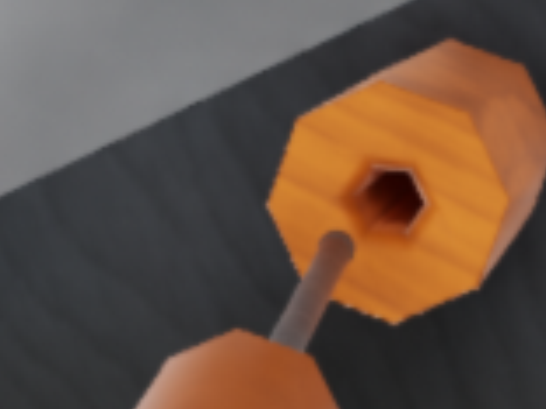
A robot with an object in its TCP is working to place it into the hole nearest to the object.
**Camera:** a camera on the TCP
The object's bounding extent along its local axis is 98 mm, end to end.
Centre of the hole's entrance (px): (386, 202)
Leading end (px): (339, 243)
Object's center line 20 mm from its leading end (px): (306, 307)
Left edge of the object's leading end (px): (320, 243)
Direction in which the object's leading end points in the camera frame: [0.15, -0.21, 0.97]
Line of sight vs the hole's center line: 14°

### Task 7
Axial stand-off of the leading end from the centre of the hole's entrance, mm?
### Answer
Can't tell exactly from nearly end-on: roughly 0 to 17 mm. A side view would help.
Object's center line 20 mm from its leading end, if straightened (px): (292, 285)
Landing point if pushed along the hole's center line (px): (344, 238)

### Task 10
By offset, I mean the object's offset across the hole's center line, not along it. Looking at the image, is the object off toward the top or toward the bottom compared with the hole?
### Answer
It's off toward the bottom of the image.

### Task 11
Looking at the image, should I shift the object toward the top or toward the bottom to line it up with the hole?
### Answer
Shift it toward the top of the image.

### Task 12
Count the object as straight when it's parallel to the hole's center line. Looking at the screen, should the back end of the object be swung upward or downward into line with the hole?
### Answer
upward

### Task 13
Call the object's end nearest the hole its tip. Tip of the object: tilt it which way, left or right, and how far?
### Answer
3° to the right

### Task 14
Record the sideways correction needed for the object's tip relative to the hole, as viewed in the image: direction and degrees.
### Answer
Right, 3°
